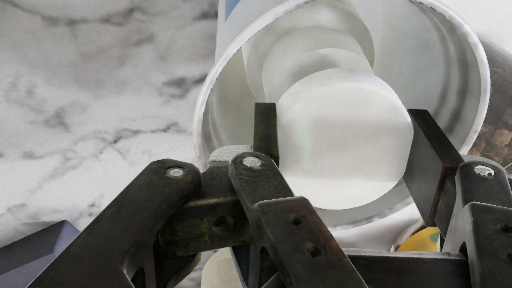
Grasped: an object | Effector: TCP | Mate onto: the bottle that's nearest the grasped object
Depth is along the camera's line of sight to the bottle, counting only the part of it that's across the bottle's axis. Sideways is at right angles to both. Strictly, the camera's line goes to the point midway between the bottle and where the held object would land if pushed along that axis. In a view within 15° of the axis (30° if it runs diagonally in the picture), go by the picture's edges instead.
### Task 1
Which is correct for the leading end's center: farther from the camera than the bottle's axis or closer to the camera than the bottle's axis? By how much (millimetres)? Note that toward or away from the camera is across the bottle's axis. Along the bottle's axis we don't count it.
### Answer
farther, 2.9 mm
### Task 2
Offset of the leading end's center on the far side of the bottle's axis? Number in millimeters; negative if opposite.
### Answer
2.9
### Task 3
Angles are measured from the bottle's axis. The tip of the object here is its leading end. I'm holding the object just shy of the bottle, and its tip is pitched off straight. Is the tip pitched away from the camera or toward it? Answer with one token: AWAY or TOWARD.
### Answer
AWAY
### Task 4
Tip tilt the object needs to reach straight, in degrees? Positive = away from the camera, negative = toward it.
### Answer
-12°
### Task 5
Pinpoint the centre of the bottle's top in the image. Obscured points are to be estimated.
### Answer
(322, 98)
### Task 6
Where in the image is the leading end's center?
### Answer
(336, 132)
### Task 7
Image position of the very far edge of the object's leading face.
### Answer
(355, 186)
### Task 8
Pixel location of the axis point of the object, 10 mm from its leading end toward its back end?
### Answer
(340, 146)
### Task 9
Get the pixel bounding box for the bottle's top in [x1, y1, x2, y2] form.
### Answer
[267, 48, 377, 141]
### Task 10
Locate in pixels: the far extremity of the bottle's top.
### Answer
(337, 137)
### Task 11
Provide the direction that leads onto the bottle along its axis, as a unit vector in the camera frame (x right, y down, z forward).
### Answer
[-0.10, -0.63, 0.77]
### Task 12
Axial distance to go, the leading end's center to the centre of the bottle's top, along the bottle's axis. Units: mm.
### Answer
17.5 mm
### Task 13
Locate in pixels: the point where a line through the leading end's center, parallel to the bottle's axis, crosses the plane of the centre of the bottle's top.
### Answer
(325, 104)
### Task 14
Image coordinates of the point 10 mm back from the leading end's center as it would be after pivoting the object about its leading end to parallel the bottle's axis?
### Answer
(343, 151)
